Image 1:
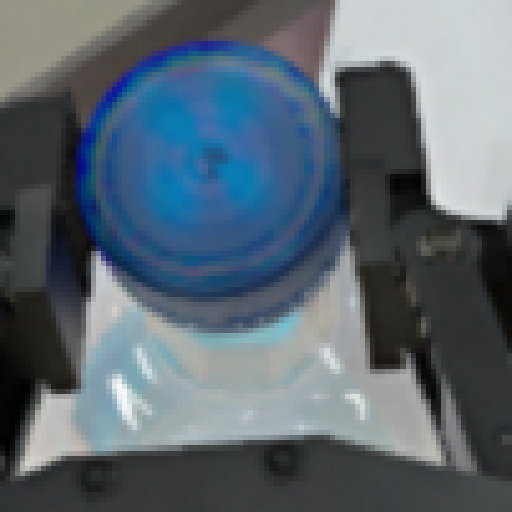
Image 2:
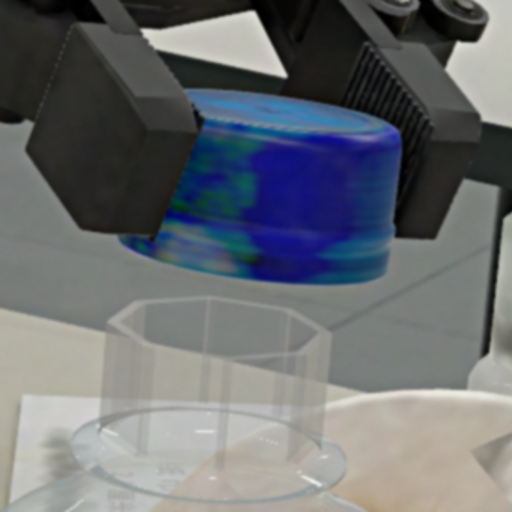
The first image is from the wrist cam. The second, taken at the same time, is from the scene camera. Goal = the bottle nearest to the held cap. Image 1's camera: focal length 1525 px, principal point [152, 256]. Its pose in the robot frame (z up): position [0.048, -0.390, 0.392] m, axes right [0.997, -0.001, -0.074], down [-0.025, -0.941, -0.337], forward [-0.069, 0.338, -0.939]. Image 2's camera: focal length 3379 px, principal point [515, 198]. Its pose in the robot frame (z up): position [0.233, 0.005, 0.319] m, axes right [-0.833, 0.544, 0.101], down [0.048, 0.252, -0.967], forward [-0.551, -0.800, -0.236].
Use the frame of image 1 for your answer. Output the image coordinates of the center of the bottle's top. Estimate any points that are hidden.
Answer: [238, 263]
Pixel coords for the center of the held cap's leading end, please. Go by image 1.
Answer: [224, 209]
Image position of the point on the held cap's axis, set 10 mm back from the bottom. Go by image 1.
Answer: [214, 182]
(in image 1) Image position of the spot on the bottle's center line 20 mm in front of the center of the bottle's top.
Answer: [234, 205]
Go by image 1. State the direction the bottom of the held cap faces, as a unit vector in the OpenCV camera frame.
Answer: [0.16, 0.29, 0.95]
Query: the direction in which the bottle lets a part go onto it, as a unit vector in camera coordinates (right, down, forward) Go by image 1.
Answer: [0.07, 0.34, 0.94]
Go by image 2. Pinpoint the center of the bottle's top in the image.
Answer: [220, 327]
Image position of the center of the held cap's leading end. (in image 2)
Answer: [252, 256]
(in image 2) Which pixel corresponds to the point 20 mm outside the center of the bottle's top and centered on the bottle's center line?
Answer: [234, 161]
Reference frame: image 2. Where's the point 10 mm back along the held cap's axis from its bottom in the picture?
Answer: [263, 171]
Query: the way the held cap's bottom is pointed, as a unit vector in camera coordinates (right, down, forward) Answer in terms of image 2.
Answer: [-0.14, 0.98, 0.15]
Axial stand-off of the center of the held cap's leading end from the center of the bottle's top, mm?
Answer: 9.5 mm
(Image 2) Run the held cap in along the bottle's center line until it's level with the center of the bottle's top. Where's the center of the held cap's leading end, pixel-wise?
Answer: [245, 335]
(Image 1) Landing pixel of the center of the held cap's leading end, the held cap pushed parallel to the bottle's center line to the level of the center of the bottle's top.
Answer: [226, 237]
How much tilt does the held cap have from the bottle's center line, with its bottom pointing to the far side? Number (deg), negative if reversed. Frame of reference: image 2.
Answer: -5
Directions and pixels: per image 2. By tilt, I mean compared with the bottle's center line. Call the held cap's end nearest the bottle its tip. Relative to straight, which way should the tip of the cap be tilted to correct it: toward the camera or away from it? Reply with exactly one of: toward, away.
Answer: away
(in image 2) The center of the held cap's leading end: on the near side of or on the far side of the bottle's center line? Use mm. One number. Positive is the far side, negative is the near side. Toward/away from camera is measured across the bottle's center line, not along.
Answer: -2.4
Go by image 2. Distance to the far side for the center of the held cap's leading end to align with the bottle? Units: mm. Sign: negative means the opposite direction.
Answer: 2.4
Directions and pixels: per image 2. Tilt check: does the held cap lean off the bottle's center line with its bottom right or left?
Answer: left
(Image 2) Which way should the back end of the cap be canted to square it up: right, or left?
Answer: It should be canted left.
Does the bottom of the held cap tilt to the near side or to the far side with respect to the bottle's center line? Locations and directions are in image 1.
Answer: far side
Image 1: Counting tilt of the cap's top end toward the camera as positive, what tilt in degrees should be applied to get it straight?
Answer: -3°
